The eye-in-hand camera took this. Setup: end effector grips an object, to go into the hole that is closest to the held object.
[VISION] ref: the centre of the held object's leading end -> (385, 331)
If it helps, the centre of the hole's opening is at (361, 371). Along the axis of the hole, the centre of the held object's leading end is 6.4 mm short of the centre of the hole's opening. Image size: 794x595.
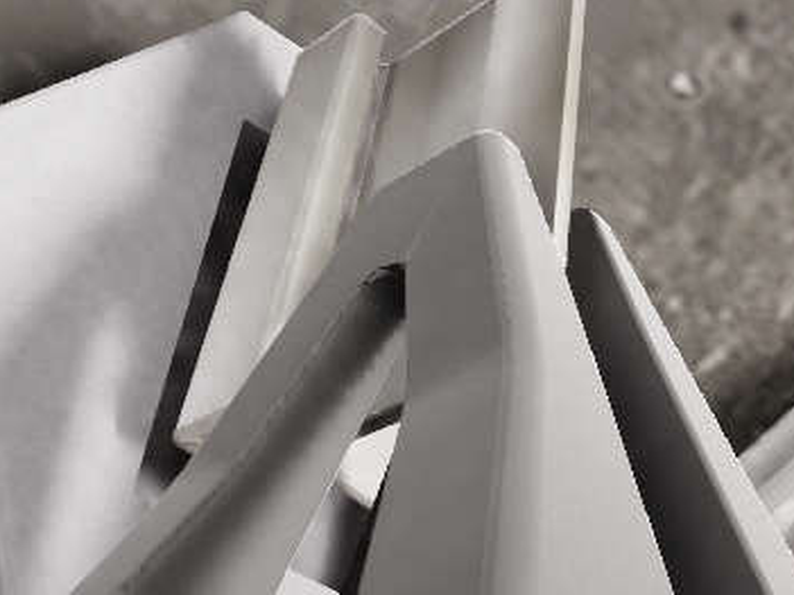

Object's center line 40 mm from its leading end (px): (656, 202)
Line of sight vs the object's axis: 51°
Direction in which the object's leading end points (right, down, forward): [-0.70, 0.41, 0.58]
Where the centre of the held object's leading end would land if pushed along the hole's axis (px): (354, 354)
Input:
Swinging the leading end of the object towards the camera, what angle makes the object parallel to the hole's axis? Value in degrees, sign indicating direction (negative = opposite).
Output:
-1
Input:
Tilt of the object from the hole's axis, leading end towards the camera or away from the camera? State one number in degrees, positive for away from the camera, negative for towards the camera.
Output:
-1
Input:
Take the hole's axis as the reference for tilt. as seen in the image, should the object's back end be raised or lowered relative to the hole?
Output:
it should be raised.
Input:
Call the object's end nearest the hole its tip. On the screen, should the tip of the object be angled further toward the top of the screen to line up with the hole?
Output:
No
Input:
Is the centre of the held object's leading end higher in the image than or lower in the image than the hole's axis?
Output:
Higher
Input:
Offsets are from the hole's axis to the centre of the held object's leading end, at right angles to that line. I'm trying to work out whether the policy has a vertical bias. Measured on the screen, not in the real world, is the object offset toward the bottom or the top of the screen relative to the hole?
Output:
Top
